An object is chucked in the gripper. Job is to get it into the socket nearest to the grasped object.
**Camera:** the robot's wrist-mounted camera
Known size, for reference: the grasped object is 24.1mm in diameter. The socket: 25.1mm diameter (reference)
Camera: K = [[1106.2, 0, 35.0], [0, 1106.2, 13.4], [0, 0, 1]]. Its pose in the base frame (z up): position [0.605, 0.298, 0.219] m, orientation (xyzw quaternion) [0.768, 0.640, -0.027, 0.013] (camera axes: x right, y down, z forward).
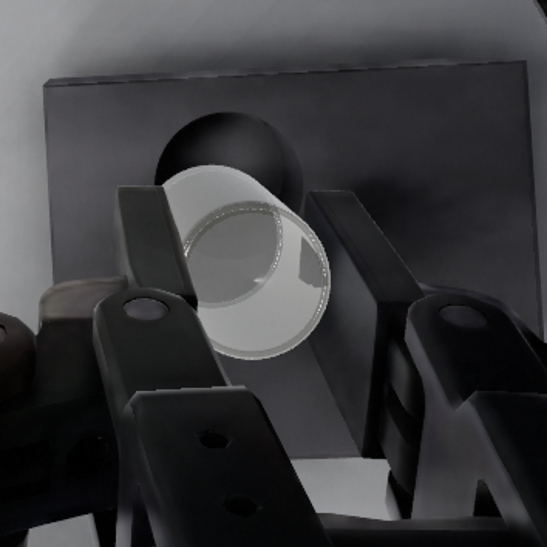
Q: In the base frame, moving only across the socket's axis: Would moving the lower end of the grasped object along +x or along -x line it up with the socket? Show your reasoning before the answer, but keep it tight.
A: Move right ≈ 3.1 mm, along [0.18, 0.98, 0.00]
Move toward the bottom of the picture ≈ -8.3 mm, along [0.98, -0.18, 0.00]
x: 3.1 × 0.18 + -8.3 × 0.98 = -7.6 mm
So: -x

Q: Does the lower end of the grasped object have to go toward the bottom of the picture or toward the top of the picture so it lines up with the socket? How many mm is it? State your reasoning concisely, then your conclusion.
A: Leading end at [211, 236], socket at [228, 185]
Gap along the axis ≈ 2.1 mm
Pushed straight in, it lands at [210, 234]
Its miss has a component of 48.6 px toward the bottom of the picture
Scale that way ≈ 5.89 px/mm
Offset = 48.6 / 5.89 = 8.3 mm
So: Up, 8.3 mm

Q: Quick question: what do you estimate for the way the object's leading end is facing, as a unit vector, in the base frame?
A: [-0.01, -0.06, -1.00]

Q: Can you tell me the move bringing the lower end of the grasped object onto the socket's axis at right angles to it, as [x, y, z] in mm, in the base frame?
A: [-7.6, 4.5, 0.0]

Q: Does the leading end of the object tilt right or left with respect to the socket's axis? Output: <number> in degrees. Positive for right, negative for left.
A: -4

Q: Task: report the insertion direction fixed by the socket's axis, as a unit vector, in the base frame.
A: [0.00, 0.00, -1.00]

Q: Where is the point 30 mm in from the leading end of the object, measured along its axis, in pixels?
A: [246, 274]

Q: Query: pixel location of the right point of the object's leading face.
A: [283, 236]

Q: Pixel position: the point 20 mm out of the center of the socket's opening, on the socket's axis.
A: [243, 204]

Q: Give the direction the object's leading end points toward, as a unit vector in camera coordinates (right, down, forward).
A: [0.00, 0.02, 1.00]
